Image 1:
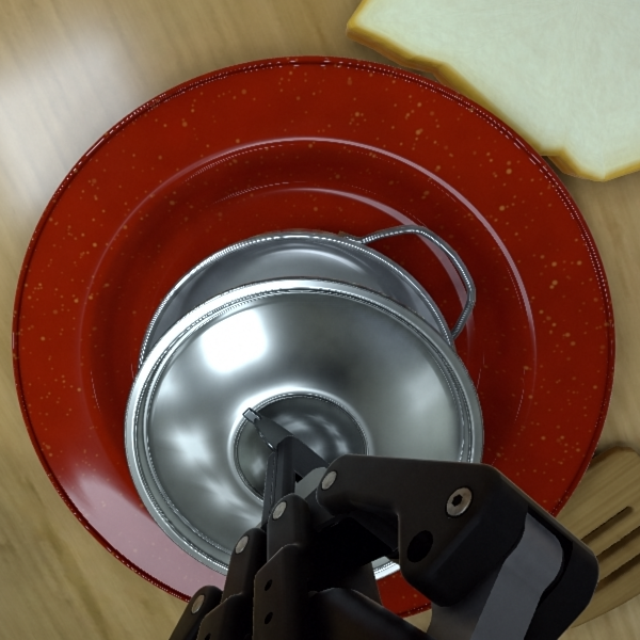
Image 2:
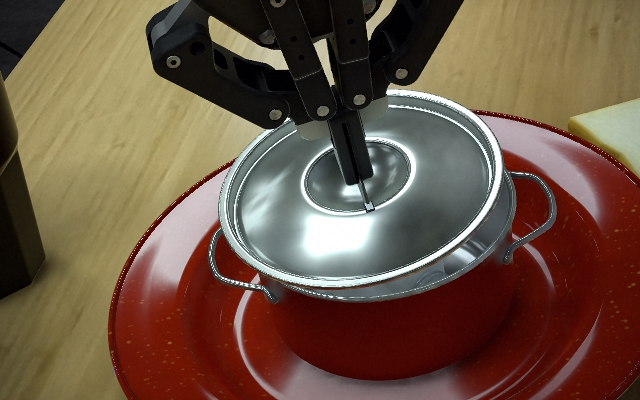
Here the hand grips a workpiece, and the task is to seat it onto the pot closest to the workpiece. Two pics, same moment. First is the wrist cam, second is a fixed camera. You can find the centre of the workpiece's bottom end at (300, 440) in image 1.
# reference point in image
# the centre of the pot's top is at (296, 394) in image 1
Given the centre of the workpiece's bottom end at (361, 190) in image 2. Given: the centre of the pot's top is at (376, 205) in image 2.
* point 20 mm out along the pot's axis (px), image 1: (295, 416)
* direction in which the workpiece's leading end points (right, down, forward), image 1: [0.05, -0.31, 0.95]
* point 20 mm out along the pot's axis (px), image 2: (370, 169)
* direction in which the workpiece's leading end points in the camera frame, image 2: [0.21, 0.72, 0.66]
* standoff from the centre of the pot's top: 16 mm
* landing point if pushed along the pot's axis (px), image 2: (366, 220)
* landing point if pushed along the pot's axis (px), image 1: (301, 420)
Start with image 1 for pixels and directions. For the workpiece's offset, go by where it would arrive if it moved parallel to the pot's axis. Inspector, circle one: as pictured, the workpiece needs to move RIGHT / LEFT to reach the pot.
Left
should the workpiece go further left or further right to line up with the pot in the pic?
further left
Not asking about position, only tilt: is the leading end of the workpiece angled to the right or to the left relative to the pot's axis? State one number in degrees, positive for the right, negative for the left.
0
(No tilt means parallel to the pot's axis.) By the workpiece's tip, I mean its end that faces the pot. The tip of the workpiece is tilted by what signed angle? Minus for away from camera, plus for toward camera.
+5°
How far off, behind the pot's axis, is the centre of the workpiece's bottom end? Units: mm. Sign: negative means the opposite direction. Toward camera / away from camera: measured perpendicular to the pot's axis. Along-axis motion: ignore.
+10
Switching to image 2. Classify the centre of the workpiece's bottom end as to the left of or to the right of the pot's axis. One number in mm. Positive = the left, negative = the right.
+5
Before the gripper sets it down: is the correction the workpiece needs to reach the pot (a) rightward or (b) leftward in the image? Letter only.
a
